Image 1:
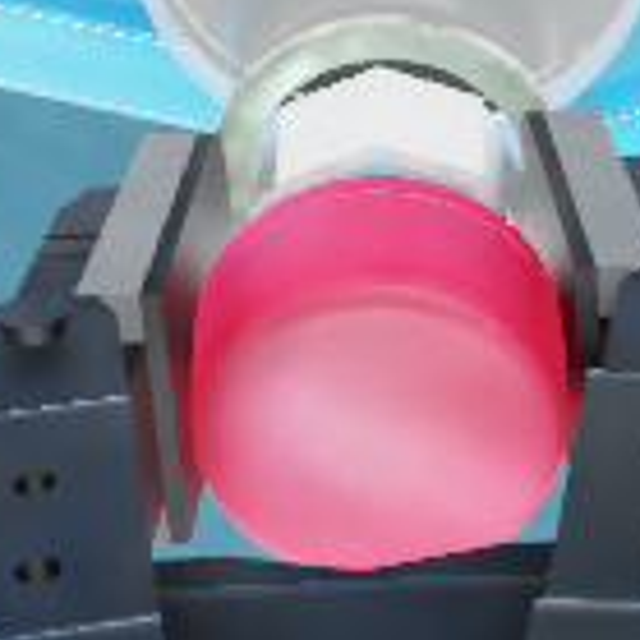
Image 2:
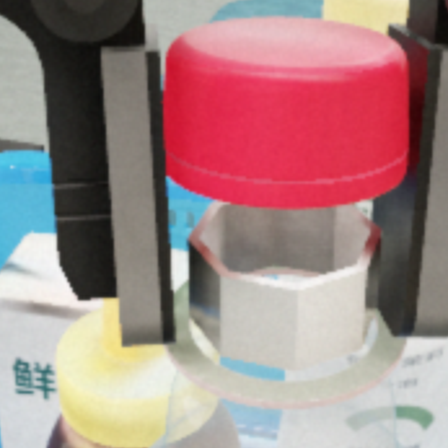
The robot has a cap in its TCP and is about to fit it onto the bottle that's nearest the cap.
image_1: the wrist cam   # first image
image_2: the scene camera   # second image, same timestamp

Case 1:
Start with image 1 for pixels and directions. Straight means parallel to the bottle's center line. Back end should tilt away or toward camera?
away
